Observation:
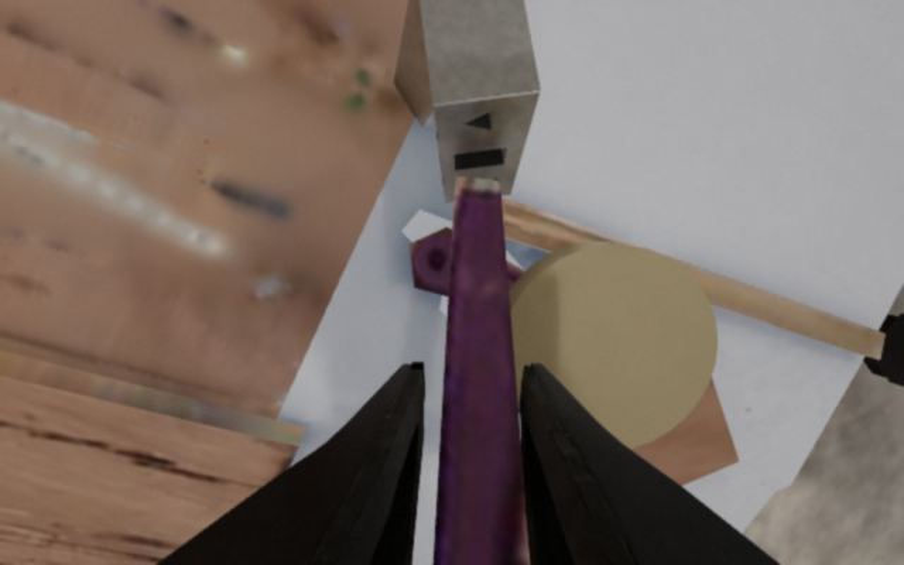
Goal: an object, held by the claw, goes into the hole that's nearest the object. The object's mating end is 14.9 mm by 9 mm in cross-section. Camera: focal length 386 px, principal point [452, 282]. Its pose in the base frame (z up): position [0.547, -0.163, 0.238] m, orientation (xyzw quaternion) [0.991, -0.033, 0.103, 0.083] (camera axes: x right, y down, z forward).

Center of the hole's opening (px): [479, 159]
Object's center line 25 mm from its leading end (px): [476, 256]
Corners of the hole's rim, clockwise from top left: [454, 154], [507, 147], [503, 164], [454, 170]
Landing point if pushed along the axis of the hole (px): [473, 168]
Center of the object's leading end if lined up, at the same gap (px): [482, 178]

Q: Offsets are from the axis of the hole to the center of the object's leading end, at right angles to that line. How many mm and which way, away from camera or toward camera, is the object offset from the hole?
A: 5.1 mm away from the camera.

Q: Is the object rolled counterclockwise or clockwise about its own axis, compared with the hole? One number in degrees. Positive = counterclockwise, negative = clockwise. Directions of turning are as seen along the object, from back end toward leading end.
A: -5

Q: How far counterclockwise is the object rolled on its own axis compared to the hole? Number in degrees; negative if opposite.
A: -5

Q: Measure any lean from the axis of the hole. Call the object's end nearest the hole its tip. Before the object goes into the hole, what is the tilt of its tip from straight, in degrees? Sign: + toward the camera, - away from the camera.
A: -13°

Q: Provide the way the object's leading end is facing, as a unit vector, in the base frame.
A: [0.17, 0.84, -0.52]

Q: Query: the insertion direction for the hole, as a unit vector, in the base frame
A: [0.00, 0.93, -0.36]

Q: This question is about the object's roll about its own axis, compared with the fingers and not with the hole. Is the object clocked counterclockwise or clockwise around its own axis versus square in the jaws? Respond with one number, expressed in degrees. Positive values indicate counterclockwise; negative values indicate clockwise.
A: -5

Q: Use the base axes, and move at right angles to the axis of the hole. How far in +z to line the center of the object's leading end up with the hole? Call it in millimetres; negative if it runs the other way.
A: 5.2

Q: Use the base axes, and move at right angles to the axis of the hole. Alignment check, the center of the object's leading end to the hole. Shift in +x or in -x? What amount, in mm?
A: 0.6 mm +x

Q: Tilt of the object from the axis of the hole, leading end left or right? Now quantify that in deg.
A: 6° right

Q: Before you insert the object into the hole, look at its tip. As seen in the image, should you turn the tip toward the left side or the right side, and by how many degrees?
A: The left side, 6 degrees

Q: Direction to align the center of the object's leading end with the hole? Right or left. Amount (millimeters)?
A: 2.3 mm right

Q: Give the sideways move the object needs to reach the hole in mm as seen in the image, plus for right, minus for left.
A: +2.3 mm
